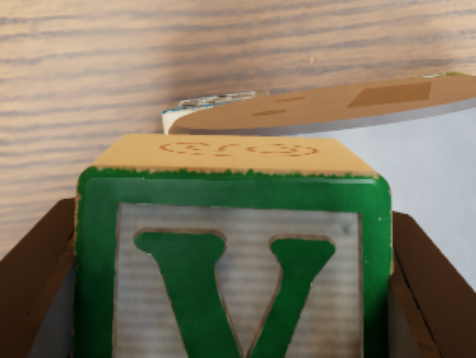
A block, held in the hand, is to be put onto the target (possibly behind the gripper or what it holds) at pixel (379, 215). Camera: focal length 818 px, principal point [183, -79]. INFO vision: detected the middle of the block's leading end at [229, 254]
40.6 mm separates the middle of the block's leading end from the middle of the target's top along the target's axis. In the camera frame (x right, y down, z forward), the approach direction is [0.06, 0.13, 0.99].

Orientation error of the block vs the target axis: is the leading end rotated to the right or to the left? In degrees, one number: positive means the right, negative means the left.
-0.7
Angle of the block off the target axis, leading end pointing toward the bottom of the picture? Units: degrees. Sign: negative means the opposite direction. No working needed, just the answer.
+1.3
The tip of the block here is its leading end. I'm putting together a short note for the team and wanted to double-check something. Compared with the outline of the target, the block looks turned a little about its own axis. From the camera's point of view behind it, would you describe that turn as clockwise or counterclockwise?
Clockwise
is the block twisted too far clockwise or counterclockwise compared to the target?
clockwise
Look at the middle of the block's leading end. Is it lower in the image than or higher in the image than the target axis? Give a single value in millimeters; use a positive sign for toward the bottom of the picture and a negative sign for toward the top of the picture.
-3.7
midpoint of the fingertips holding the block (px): [230, 249]
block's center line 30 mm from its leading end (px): [231, 338]
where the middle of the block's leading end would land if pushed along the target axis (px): [231, 191]
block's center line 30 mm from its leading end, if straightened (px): [227, 346]
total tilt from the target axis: 1.5°
